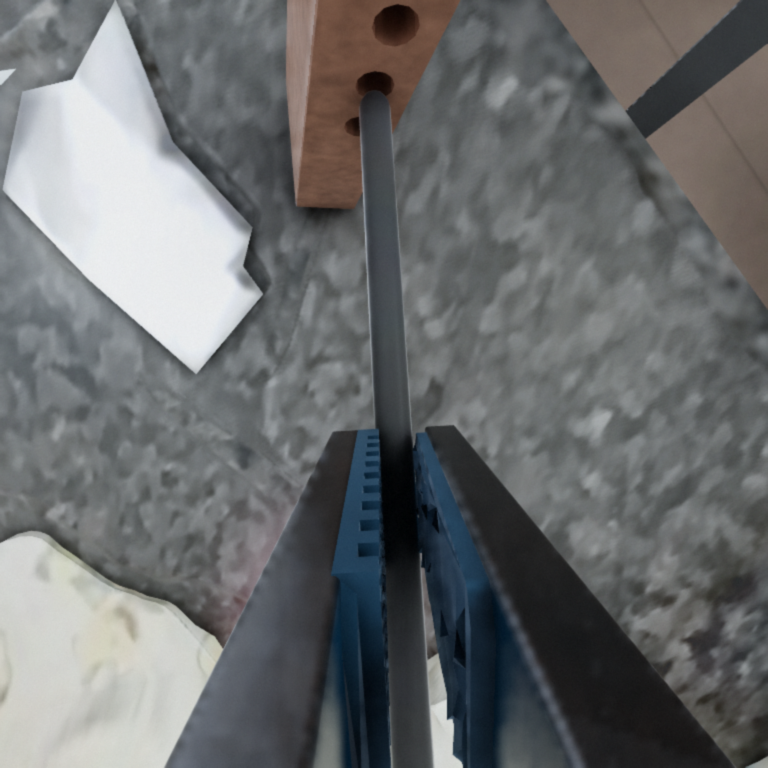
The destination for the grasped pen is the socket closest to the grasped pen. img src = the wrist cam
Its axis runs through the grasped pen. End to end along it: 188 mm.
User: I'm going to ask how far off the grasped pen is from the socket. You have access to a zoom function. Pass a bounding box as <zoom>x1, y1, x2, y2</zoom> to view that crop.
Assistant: <zoom>250, 10, 490, 250</zoom>
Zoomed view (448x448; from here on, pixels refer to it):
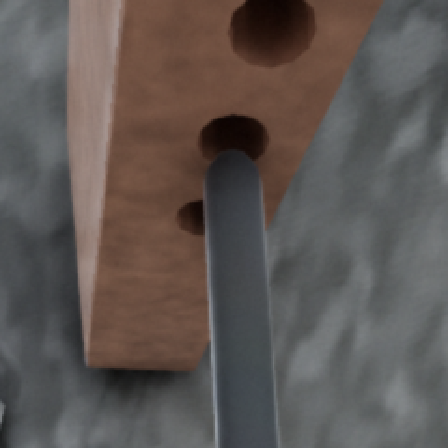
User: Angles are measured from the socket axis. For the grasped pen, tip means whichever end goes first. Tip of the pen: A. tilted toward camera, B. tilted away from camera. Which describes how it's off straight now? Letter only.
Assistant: B
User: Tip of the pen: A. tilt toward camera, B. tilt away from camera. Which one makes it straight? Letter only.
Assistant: A
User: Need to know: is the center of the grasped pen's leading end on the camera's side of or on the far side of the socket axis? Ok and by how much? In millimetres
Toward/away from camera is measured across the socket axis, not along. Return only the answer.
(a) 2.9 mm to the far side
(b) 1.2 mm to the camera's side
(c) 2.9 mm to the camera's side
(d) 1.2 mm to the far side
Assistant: a
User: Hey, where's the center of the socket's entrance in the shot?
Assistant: (233, 141)
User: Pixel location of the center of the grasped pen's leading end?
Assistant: (231, 171)
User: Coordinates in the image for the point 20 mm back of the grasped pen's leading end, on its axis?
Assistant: (239, 307)
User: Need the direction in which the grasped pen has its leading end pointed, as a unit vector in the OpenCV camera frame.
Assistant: [-0.05, -0.98, 0.18]
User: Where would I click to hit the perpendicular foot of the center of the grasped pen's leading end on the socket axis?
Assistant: (234, 156)
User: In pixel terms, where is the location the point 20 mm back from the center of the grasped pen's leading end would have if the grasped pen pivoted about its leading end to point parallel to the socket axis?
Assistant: (241, 333)
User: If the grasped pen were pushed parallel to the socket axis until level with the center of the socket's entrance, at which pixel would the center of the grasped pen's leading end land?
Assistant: (231, 158)
